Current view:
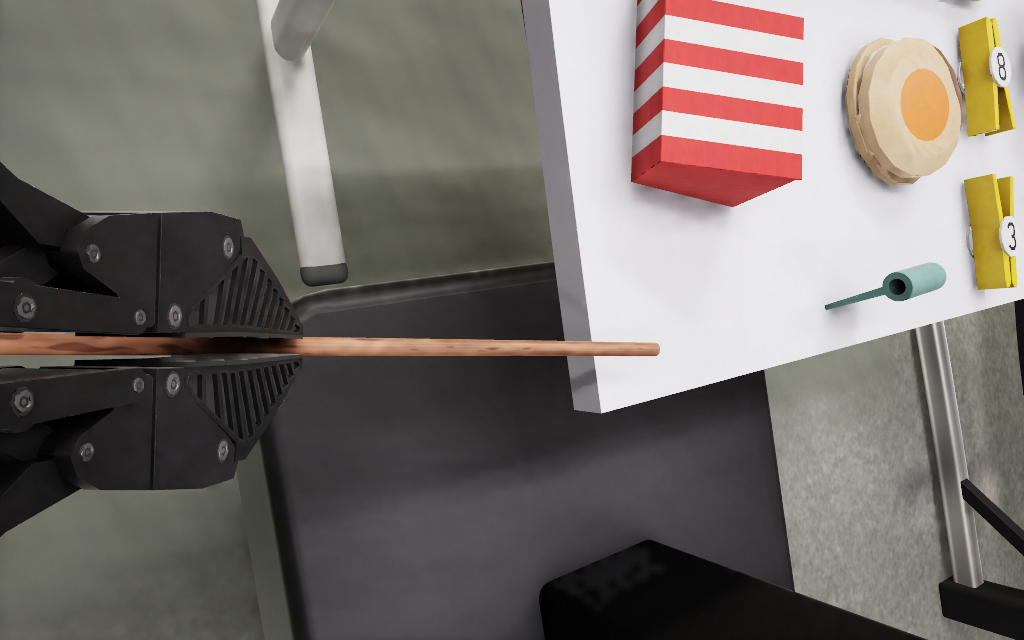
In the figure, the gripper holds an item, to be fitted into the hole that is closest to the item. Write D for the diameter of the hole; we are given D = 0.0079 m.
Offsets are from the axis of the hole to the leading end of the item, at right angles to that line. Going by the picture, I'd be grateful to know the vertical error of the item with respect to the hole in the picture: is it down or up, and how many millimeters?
Up, 4.1 mm

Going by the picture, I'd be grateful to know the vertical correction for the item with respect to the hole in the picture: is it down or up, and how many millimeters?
Down, 4.1 mm

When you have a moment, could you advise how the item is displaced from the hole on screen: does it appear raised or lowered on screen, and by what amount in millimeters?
Raised, 4.1 mm

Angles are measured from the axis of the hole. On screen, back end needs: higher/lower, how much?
Lower, 15°

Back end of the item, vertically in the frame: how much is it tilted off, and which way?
15°, up

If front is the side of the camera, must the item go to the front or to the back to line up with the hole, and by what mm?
To the front, 4.3 mm.

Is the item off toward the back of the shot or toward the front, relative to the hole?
Toward the back

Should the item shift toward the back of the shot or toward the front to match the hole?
Toward the front

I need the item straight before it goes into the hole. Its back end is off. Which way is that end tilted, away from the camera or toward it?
Away from the camera.

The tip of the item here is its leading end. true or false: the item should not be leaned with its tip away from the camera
false

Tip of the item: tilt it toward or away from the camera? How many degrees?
Away, 12°
